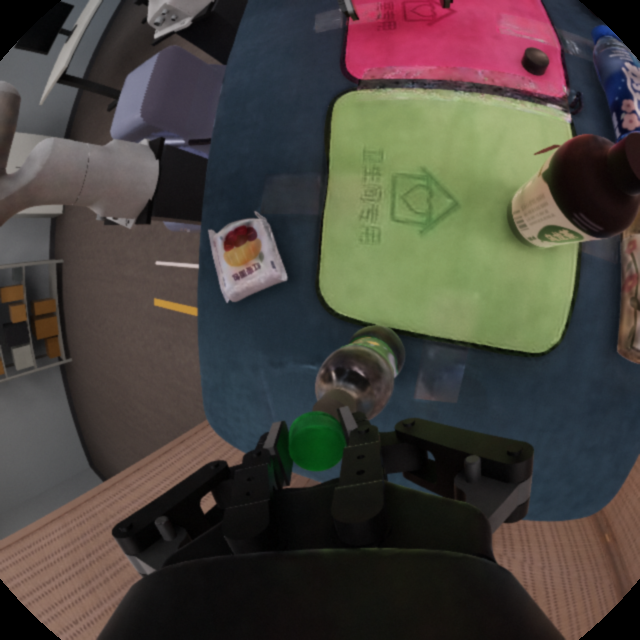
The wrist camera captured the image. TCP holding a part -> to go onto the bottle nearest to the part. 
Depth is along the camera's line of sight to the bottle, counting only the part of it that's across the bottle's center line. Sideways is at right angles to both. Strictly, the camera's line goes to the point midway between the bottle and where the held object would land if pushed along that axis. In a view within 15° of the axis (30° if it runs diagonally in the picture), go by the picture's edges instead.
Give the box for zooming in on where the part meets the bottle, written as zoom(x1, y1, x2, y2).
zoom(280, 370, 380, 470)
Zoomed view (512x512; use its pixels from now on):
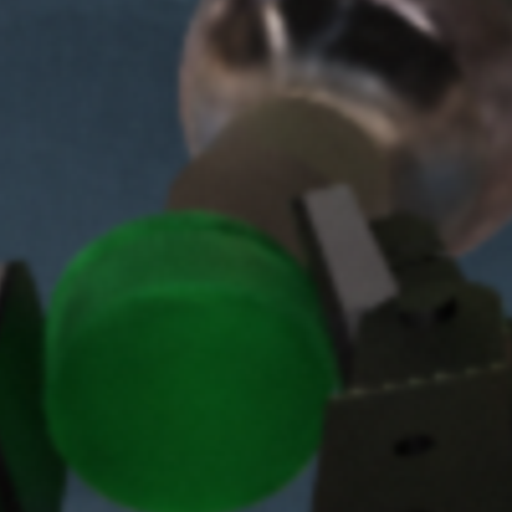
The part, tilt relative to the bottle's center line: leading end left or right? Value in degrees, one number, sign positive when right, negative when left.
-20
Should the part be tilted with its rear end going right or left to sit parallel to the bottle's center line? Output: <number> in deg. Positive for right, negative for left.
-20
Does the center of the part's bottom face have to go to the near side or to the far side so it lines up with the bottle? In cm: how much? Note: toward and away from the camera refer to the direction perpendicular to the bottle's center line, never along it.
Near side, 0.03 cm
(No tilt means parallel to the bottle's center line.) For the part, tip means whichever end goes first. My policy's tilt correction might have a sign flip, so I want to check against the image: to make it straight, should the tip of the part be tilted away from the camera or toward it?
The tip should be tilted toward the camera.
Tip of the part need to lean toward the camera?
Yes
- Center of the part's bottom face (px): (183, 328)
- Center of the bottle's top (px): (259, 235)
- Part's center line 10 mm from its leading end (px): (187, 374)
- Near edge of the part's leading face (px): (249, 220)
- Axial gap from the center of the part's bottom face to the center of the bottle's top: 2.30 cm
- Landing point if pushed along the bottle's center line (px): (256, 235)
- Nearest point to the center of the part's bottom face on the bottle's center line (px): (186, 328)
